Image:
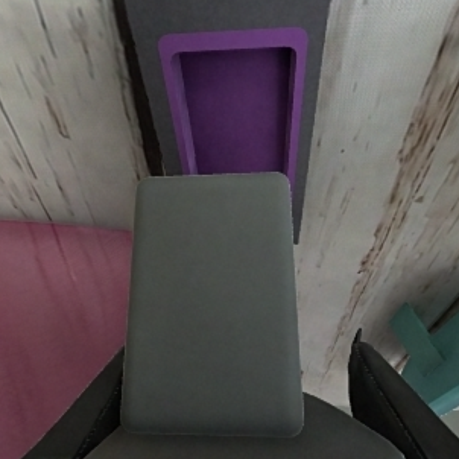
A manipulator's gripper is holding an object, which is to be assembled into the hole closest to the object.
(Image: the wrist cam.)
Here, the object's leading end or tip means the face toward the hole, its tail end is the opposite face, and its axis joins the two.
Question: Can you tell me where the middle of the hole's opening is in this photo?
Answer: (237, 147)
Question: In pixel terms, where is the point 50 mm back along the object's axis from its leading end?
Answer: (225, 390)
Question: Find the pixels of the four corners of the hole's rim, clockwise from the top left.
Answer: (168, 52), (297, 45), (284, 213), (197, 214)
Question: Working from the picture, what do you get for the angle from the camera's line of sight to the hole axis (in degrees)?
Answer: 38.0 degrees
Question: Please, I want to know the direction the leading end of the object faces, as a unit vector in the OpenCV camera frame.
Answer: [0.00, -0.96, 0.29]
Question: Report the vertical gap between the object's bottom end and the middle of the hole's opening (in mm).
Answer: 32.7 mm
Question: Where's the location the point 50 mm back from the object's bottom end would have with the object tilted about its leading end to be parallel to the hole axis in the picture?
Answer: (215, 383)
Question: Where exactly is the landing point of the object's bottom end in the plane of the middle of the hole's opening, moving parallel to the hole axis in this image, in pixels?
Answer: (227, 147)
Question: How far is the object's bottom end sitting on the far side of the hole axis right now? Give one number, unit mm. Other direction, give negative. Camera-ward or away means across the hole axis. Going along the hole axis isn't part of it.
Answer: 0.1
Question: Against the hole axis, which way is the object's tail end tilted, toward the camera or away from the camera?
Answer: away
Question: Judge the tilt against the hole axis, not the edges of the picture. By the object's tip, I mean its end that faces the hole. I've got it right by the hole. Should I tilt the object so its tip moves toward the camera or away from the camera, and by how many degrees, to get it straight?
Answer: Tip away from the camera, 26.5°
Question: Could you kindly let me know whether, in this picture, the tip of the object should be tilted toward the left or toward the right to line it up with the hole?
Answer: The tip should be tilted toward the right.
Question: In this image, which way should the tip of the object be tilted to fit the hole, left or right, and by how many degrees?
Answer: Right, 2.8 degrees
